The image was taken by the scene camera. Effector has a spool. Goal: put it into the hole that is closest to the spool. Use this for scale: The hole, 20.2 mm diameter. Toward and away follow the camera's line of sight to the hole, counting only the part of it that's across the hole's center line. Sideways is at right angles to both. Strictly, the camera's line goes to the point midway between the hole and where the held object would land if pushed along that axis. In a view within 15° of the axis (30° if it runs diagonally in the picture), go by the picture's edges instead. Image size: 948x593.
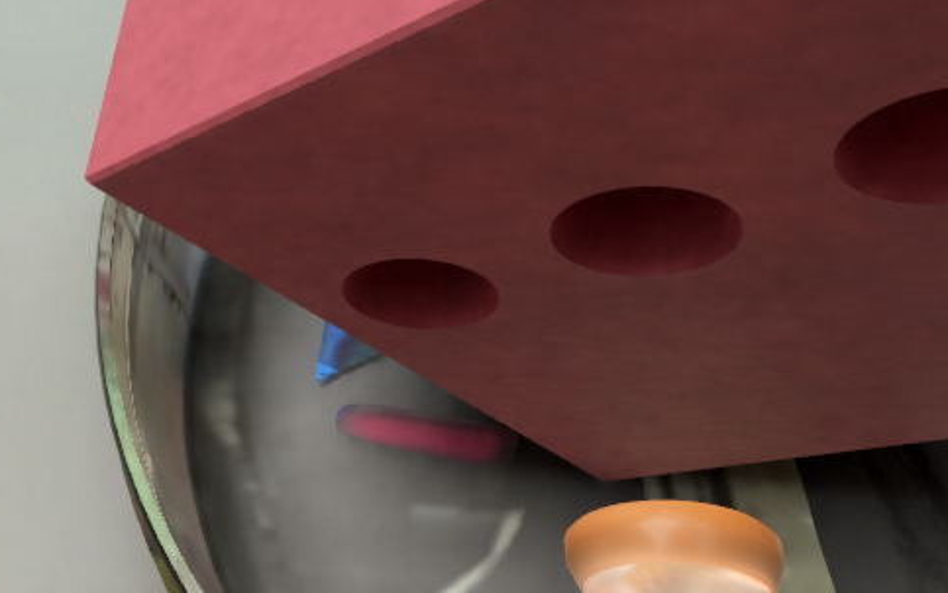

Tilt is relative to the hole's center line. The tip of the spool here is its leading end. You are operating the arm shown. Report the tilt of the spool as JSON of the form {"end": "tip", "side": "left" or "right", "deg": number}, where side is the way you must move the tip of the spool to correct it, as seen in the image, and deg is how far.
{"end": "tip", "side": "right", "deg": 2}
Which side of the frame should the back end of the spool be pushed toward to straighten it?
Left
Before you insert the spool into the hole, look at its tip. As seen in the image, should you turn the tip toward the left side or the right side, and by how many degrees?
The right side, 2 degrees
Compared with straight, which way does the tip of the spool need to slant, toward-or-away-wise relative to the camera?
Toward the camera
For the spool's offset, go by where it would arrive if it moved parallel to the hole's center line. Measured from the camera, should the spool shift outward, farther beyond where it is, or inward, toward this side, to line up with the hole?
Inward
